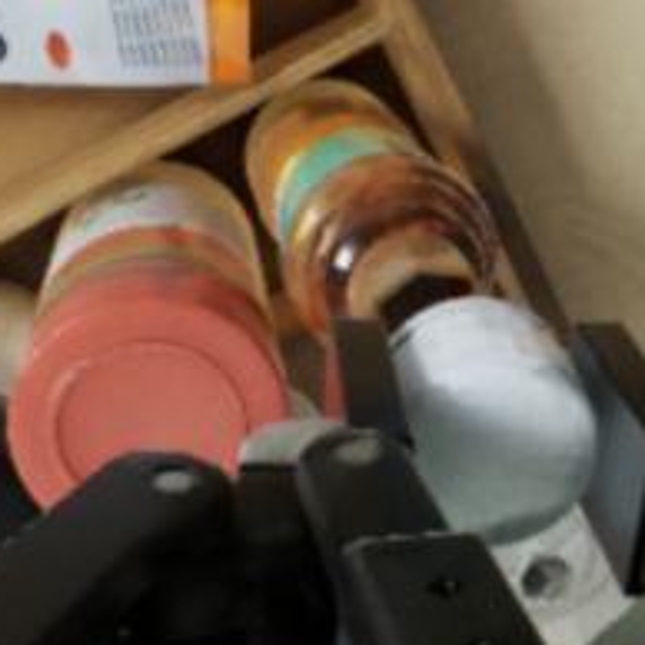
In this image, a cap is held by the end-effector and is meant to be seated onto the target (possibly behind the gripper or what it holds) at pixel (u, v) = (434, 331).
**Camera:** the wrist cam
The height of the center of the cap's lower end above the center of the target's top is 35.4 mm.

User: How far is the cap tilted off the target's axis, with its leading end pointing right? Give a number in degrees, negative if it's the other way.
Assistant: 4
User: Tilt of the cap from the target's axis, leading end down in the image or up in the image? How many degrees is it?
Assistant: 0°
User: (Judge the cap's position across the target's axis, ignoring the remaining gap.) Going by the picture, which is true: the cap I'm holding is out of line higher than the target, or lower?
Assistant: higher
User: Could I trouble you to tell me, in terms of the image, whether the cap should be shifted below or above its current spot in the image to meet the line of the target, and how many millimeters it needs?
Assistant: Below, 2.8 mm
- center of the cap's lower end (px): (470, 396)
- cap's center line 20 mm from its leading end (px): (496, 457)
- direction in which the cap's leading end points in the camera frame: [-0.04, -0.28, 0.96]
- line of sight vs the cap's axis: 25°
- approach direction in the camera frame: [-0.10, -0.28, 0.95]
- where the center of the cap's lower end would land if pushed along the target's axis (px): (421, 316)
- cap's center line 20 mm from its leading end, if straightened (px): (506, 456)
